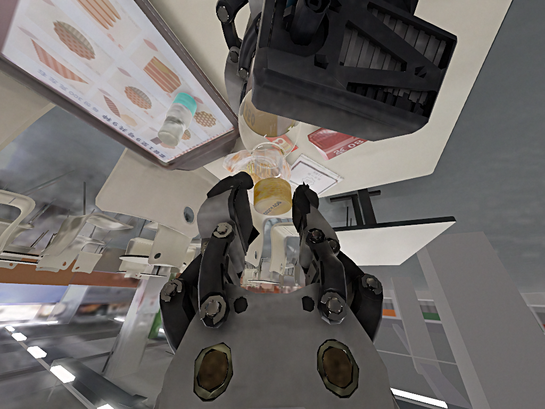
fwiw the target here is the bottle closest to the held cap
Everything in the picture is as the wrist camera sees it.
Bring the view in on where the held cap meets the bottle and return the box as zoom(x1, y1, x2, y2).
zoom(210, 130, 310, 230)
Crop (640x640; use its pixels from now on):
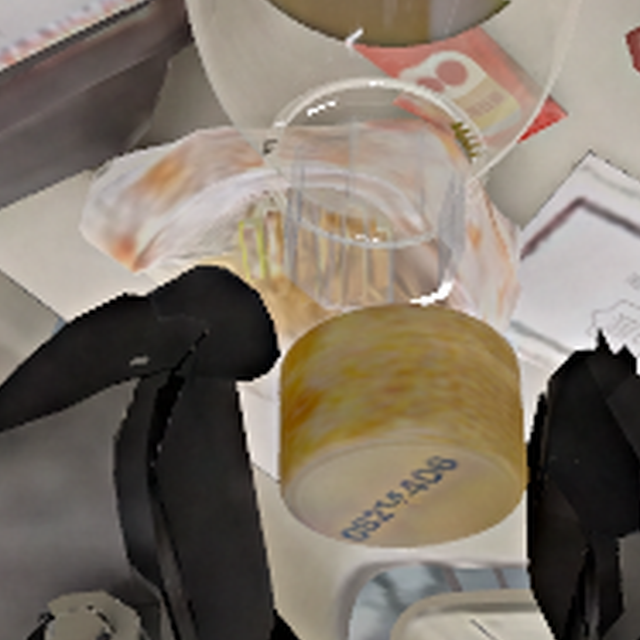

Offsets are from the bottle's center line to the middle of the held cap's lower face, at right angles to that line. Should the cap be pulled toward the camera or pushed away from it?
pulled

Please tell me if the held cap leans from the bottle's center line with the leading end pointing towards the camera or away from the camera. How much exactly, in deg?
0.8° away

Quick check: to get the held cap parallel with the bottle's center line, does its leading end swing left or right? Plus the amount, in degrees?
3.4° right

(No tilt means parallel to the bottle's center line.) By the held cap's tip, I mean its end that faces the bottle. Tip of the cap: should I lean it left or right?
Right.
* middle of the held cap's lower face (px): [399, 376]
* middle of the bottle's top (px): [371, 261]
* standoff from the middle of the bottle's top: 16.0 mm
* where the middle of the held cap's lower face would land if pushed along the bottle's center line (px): [403, 274]
